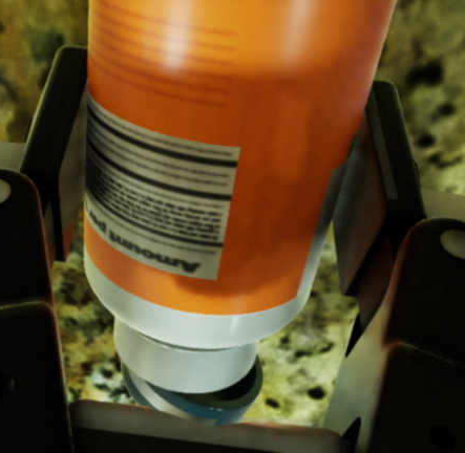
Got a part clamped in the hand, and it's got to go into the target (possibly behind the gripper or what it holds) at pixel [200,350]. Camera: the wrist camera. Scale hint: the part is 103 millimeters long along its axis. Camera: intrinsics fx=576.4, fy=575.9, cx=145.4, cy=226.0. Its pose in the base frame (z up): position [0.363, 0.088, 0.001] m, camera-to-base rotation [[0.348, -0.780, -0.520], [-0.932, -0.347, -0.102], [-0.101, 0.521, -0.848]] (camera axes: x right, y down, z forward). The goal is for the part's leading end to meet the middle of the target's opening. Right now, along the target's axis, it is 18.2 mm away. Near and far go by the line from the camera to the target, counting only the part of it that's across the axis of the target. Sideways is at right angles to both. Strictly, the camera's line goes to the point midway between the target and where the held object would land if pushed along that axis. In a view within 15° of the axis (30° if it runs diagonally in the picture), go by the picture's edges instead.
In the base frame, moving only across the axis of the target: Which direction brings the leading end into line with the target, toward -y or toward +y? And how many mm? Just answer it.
11.6 mm -y

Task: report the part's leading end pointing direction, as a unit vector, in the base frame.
[-0.96, -0.28, -0.01]

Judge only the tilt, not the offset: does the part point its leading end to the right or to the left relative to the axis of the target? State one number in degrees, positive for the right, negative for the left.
15

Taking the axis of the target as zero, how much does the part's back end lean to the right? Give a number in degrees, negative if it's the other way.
-15

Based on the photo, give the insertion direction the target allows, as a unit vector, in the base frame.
[-1.00, 0.00, 0.00]

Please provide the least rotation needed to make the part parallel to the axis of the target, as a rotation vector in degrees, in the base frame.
[0, 1, -16]

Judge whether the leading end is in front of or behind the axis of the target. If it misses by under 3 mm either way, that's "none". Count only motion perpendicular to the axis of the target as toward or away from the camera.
In front

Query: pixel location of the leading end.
x=185, y=337

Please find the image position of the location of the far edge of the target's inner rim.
x=218, y=318

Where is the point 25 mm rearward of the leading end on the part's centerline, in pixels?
x=197, y=253

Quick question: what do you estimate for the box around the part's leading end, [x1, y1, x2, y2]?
[114, 292, 256, 392]

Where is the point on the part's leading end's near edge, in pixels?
x=157, y=386

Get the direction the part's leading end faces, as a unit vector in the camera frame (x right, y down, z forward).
[-0.08, 0.84, 0.54]

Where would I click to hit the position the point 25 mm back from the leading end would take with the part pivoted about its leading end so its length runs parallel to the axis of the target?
x=228, y=260

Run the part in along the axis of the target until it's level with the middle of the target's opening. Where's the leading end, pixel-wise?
x=158, y=384
